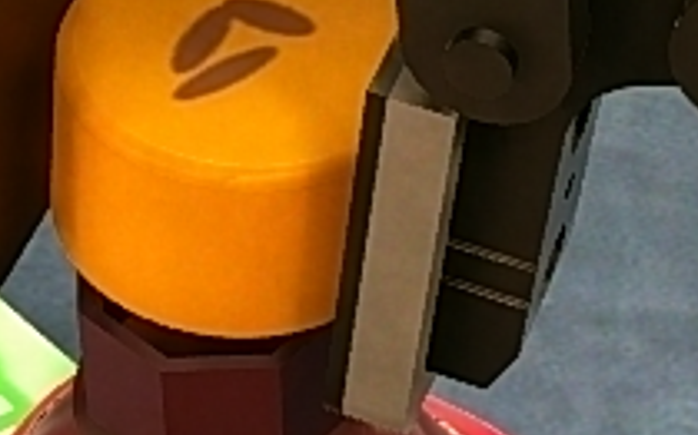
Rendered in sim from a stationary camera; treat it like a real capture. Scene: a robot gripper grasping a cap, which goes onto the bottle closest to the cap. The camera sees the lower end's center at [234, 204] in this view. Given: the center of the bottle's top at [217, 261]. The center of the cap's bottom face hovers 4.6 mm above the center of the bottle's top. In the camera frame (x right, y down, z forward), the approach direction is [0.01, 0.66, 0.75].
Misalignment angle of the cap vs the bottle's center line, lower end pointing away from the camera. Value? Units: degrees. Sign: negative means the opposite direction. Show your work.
Lower end at [234, 204]
10 mm back along its center line: [241, 116]
If it were straight, that would be at [231, 120]
The difference has a component of 3.4 px further from the camera
At about 8.92 px/mm, that's 3.4 / 8.92 = 0.4 mm
Its upper end leans asin(0.4 / 10) = 2° that way, so its lower end points nearer to the camera
Answer: -2
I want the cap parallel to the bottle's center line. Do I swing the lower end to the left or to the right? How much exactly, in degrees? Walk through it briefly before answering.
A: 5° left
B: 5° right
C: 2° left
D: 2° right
Lower end at [234, 204]
10 mm back along its center line: [241, 116]
If it were straight, that would be at [231, 120]
The difference has a component of 10.4 px to the right
At about 12.47 px/mm, that's 10.4 / 12.47 = 0.8 mm
Its upper end leans asin(0.8 / 10) = 5° that way, so its lower end points to the left
Answer: B
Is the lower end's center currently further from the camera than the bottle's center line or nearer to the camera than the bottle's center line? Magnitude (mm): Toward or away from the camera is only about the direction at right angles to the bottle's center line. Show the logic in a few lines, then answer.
Lower end at [234, 204], bottle at [217, 261]
Gap along the axis ≈ 4.6 mm
Pushed straight on, it lands at [236, 241]
Its miss has a component of 18.7 px further from the camera
Scale that way ≈ 8.91 px/mm
Offset = 18.7 / 8.91 = 2.1 mm
Answer: 2.1 mm further
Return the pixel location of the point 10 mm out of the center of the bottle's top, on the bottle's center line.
[213, 179]
